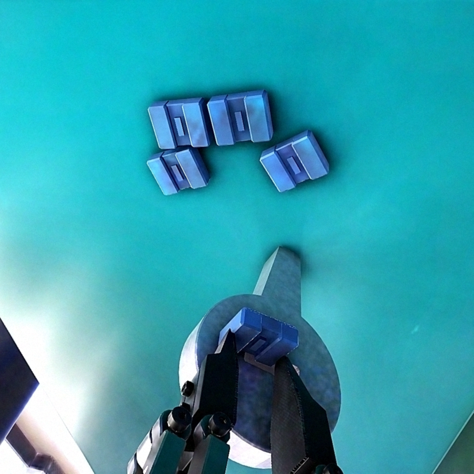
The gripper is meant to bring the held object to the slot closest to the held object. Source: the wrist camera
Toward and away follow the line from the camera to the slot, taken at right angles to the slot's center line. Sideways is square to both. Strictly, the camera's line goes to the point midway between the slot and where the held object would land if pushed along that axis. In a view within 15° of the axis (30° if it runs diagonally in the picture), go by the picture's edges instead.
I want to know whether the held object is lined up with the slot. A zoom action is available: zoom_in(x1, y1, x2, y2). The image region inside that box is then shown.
zoom_in(120, 260, 320, 460)
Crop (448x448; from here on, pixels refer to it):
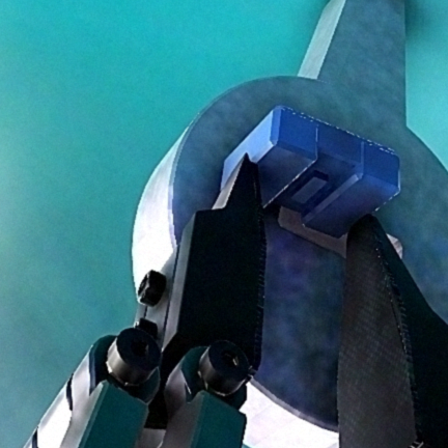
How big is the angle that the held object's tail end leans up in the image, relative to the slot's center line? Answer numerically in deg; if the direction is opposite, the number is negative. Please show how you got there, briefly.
Leading end at x=281, y=199
20 mm back along its center line: x=329, y=155
If it were straight, that would be at x=328, y=153
The difference has a component of 2.6 px down in the image
At about 5.11 px/mm, that's 2.6 / 5.11 = 0.5 mm
Its tail end leans asin(0.5 / 20) = 1° that way, so its leading end points up in the image
Final answer: -1
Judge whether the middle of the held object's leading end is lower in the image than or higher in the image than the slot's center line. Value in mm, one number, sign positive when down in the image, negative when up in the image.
-13.8
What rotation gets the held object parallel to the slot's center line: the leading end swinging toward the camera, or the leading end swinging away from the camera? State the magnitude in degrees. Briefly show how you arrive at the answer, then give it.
If it were straight, the held object would be seen about 40° from end-on
It's seen about 40° from end-on
Its tail end leans 40 - 40 = 0°
Final answer: 0°
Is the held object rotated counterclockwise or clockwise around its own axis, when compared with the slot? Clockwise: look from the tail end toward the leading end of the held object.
counterclockwise
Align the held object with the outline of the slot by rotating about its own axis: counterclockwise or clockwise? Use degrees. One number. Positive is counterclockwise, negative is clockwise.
-7
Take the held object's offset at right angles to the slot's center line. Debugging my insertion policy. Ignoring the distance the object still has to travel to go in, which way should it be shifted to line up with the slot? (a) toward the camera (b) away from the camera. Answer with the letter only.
b
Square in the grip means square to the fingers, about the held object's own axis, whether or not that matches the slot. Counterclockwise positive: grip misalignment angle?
+7°
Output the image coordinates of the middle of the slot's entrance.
x=342, y=233
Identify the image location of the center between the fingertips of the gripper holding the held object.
x=302, y=189
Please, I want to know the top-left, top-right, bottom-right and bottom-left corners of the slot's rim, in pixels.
x=285, y=183, x=403, y=241, x=399, y=284, x=276, y=224
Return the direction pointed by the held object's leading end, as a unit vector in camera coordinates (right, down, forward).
[-0.47, 0.61, 0.64]
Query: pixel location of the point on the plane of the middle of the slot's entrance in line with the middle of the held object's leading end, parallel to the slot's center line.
x=279, y=201
